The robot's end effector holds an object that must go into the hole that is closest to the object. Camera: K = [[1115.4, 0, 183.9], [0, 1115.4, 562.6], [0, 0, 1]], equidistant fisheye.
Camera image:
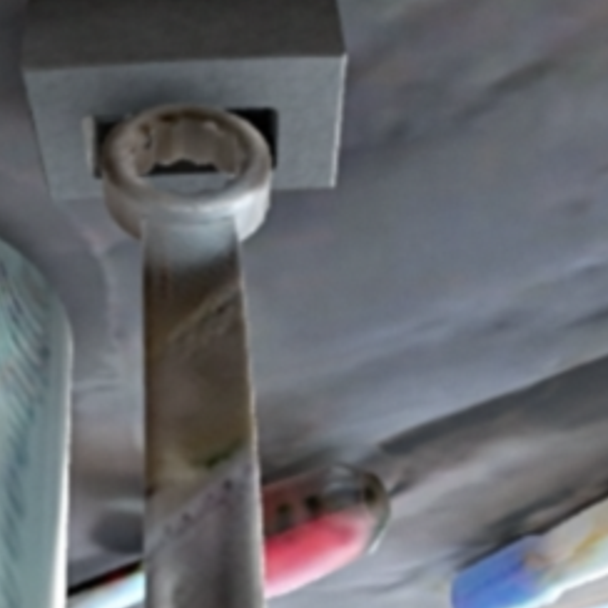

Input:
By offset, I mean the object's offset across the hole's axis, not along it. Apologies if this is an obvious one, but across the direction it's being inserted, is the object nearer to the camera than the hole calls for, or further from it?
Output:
nearer
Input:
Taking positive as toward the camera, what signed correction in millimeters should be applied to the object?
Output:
-5.9 mm
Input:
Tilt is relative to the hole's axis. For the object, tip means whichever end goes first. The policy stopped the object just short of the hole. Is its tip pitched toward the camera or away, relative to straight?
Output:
Its tip is pitched away from the camera.
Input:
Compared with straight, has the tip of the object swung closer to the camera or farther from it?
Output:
farther
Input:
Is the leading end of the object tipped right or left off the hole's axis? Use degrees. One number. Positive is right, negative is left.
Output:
1
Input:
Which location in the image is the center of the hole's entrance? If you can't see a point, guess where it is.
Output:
(181, 143)
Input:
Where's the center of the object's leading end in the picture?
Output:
(182, 123)
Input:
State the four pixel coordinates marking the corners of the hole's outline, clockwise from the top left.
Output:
(80, 116), (278, 107), (277, 171), (91, 179)
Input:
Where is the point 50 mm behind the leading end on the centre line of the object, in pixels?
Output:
(185, 415)
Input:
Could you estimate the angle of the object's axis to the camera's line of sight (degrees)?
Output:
40 degrees
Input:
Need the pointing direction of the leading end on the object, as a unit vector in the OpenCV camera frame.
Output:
[-0.01, -0.88, 0.47]
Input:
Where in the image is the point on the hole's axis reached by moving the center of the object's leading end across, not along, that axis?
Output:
(182, 151)
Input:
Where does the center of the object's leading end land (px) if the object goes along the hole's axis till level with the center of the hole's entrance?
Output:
(182, 115)
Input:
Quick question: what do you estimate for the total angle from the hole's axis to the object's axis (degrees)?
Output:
6 degrees
